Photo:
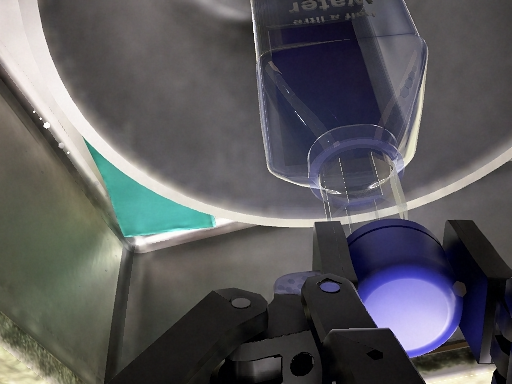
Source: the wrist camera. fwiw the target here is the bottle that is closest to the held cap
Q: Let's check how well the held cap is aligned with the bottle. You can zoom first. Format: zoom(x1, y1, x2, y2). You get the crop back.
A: zoom(240, 124, 500, 384)
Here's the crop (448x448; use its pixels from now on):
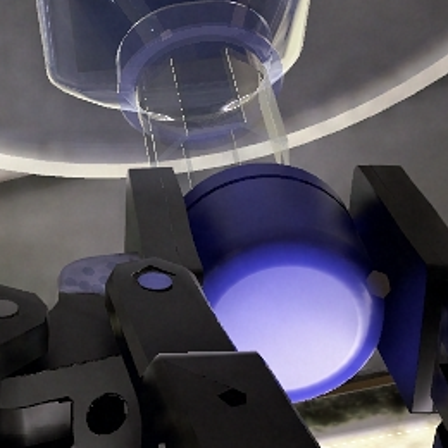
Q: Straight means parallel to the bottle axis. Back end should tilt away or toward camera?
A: away
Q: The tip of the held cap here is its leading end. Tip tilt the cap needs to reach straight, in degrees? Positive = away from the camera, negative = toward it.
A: -23°
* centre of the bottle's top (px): [220, 171]
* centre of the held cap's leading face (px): [256, 248]
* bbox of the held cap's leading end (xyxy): [160, 162, 354, 327]
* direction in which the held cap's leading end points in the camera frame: [0.03, -0.41, 0.91]
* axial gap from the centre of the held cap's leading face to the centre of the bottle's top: 19.0 mm
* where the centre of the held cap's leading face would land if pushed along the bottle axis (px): [234, 161]
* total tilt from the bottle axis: 23°
